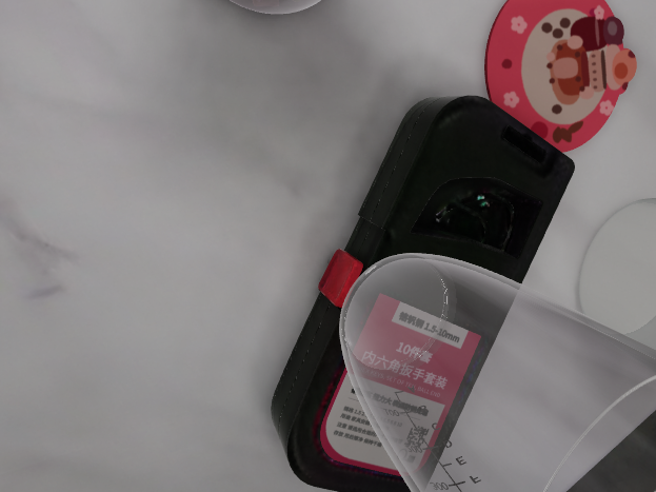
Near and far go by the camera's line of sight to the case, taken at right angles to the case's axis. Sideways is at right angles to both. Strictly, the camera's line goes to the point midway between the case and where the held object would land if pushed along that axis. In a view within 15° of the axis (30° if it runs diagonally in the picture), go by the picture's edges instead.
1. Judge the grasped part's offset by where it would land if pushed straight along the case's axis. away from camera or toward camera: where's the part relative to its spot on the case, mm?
toward camera, 21.3 mm

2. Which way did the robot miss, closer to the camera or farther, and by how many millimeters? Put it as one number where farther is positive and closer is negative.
-21.3 mm

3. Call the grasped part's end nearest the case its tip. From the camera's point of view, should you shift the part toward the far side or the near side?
The far side

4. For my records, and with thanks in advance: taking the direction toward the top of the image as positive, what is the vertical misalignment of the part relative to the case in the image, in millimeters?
-15.7 mm

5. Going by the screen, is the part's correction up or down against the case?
The correction is up on the screen.

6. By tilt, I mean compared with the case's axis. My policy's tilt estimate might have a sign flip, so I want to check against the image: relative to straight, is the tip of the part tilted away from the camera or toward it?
The tip is tilted toward the camera.

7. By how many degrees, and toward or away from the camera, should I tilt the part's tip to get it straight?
4 degrees, away from the camera.

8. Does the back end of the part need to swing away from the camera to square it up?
No
